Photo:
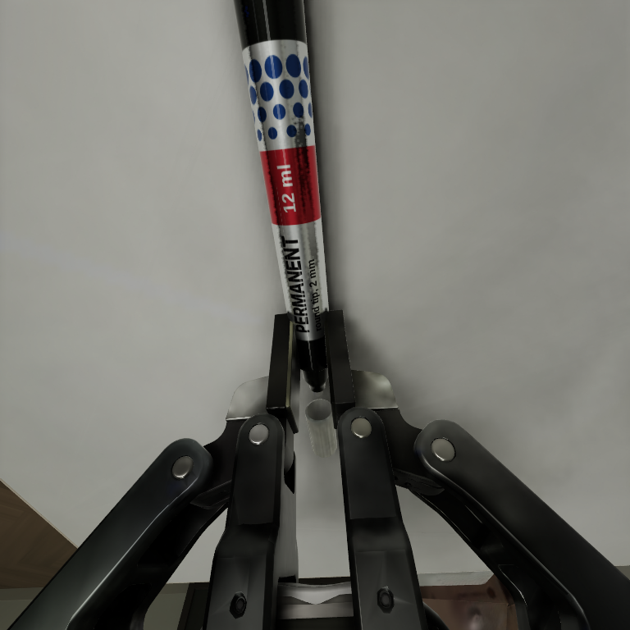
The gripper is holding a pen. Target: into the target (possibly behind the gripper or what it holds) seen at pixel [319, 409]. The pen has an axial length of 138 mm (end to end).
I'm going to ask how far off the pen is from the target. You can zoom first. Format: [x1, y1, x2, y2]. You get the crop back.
[260, 320, 370, 430]
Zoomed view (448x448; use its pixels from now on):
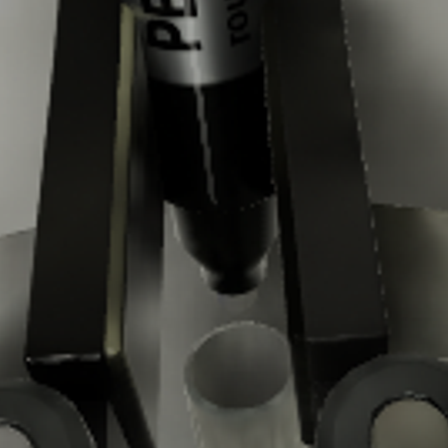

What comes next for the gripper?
It's lined up and straight, so push it straight in.
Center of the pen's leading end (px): [239, 311]
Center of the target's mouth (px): [241, 366]
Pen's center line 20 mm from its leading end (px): [221, 171]
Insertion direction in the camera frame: [0.11, 0.85, 0.52]
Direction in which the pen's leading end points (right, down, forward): [0.10, 0.85, 0.52]
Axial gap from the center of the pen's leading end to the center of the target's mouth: 9.0 mm
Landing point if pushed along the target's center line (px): [247, 367]
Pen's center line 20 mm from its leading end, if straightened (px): [218, 171]
